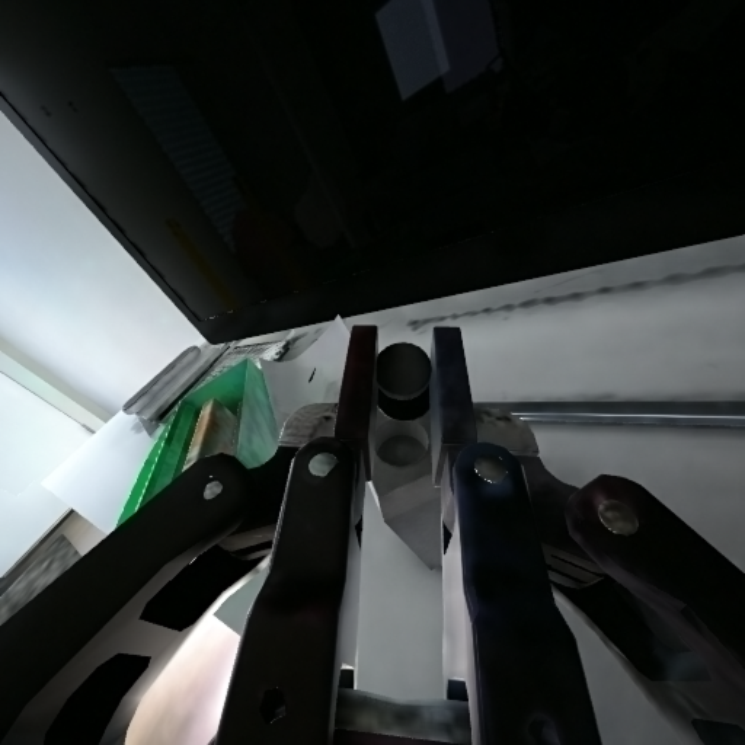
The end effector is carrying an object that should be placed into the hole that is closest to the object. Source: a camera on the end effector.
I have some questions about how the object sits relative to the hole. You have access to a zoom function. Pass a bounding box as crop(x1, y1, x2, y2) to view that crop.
crop(290, 270, 520, 500)
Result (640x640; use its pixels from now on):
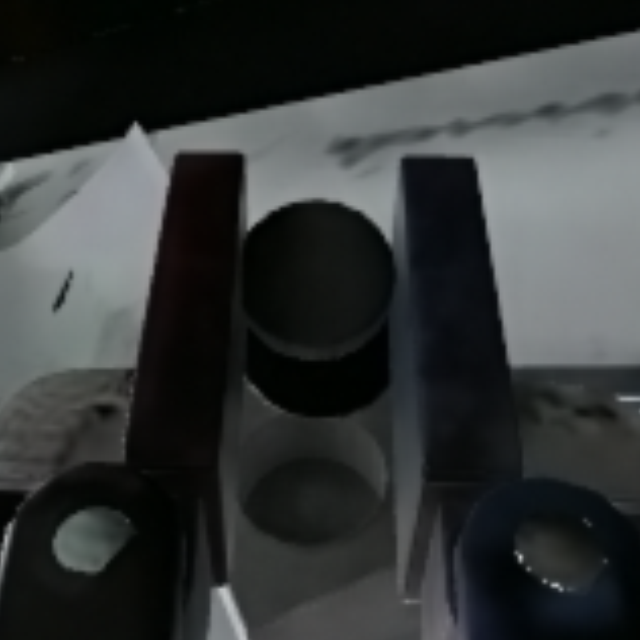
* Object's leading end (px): (319, 342)
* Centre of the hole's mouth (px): (308, 473)
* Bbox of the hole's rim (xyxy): [232, 409, 386, 545]
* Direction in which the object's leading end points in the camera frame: [0.12, 0.39, 0.91]
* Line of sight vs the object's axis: 19.1°
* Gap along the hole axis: 26.2 mm
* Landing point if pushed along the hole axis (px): (326, 455)

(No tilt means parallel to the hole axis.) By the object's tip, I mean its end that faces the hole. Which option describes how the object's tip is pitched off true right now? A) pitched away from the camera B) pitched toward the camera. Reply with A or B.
A

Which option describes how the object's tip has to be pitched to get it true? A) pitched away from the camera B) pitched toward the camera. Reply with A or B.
B

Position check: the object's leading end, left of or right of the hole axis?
Right

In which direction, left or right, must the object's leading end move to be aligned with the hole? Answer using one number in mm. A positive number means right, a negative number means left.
-2.7

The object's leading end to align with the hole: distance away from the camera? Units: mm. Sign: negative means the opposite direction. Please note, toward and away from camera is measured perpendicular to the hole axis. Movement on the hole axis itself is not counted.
-2.7

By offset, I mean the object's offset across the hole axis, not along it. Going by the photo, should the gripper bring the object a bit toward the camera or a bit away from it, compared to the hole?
A bit toward the camera, 2.7 mm.
